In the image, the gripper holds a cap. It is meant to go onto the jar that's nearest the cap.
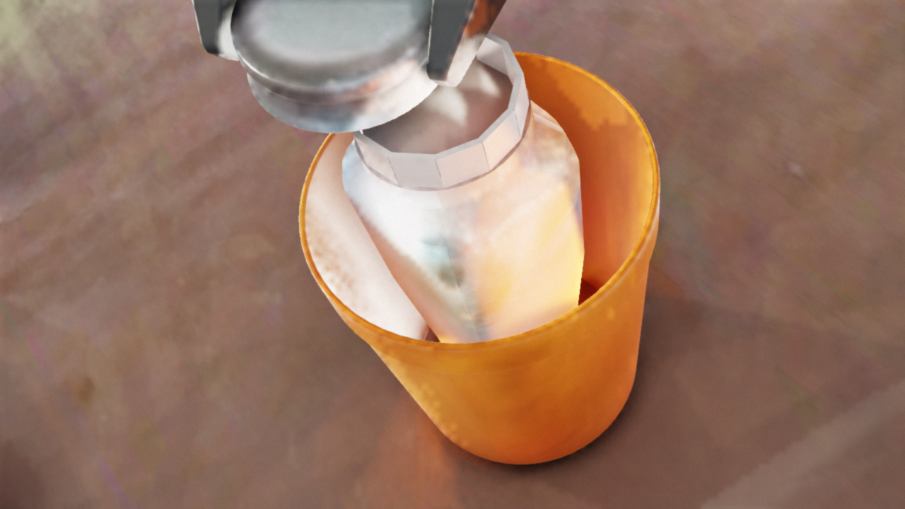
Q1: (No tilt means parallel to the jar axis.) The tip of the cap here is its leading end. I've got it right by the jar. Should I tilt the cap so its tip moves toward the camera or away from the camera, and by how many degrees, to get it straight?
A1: Tip toward the camera, 2°

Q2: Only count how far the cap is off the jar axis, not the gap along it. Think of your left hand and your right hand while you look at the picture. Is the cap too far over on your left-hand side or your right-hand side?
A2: It's too far over on the left-hand side.

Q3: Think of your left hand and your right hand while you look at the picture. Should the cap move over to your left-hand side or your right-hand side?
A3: It should move over to the right-hand side.

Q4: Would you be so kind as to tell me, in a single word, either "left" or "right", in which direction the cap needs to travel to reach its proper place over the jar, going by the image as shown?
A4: right

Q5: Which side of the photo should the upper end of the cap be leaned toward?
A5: The left.

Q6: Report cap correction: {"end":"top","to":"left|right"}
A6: {"end":"top","to":"left"}

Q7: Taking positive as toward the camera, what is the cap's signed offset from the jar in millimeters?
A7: -12.9 mm

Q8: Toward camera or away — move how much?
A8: 12.9 mm toward the camera.
